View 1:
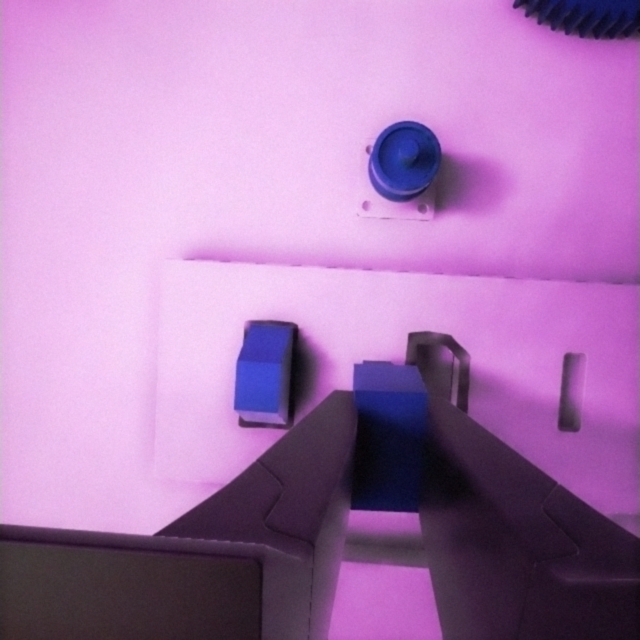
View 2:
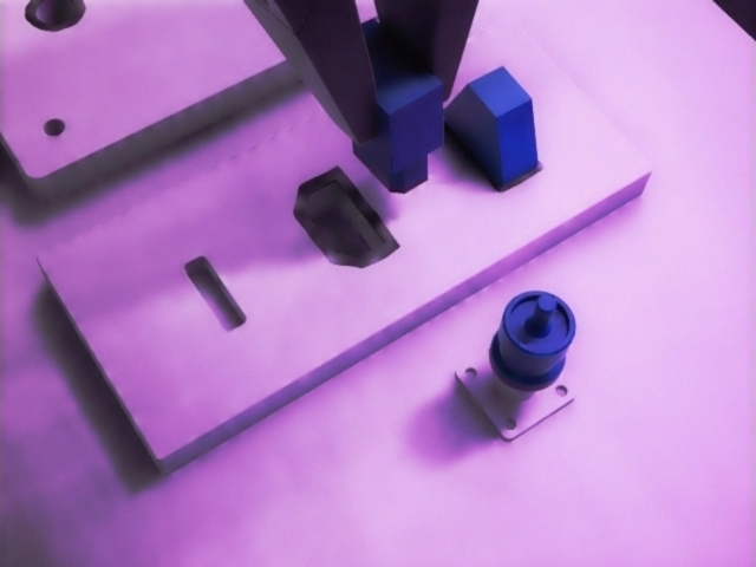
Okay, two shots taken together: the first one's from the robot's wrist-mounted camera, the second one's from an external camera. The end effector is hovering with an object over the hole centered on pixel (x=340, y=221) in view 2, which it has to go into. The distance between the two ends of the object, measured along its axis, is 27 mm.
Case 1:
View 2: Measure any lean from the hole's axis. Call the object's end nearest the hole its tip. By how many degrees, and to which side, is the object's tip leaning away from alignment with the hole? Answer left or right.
5 degrees, right

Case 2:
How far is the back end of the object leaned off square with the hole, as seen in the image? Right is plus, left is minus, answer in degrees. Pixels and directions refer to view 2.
-5°

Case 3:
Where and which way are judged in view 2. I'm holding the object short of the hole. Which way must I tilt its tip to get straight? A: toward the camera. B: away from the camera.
B

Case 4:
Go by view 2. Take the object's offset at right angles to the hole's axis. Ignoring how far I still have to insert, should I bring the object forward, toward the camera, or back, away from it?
I should bring it forward.

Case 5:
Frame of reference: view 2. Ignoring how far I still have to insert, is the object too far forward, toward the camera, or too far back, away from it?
It's too far back.

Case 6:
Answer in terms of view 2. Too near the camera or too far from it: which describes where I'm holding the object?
Too far from it.

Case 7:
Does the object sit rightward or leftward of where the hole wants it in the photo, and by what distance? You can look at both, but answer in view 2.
Rightward, 8.7 mm

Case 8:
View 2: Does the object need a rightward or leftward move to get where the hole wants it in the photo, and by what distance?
Leftward, 8.7 mm

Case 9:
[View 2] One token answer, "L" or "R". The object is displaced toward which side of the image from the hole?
R
